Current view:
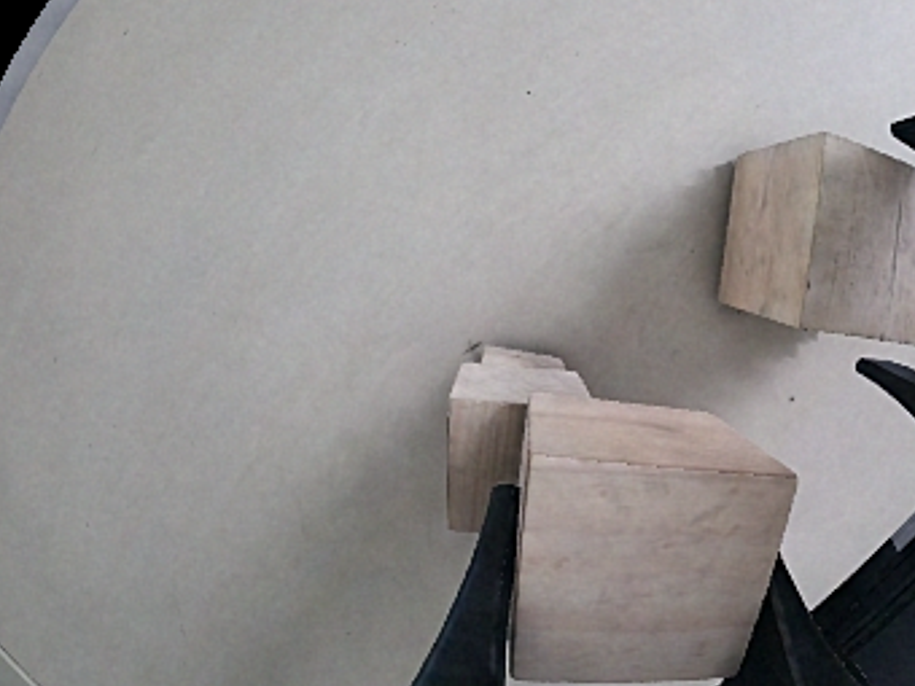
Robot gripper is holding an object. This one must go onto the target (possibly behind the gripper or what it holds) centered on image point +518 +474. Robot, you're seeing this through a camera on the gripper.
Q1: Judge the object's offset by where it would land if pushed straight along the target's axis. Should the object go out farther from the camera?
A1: No
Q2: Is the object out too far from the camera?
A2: Yes
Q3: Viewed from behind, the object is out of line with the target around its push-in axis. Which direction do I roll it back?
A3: Counterclockwise
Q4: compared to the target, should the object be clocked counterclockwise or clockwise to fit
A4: counterclockwise
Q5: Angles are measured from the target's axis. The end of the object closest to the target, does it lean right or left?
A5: It leans right.
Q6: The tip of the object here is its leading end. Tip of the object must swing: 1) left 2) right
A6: 1
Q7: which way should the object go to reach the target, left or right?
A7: left
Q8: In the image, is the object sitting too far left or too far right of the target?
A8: Right
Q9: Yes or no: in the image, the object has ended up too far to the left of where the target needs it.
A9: No
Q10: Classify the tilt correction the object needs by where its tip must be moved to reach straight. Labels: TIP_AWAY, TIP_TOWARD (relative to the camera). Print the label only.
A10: TIP_TOWARD
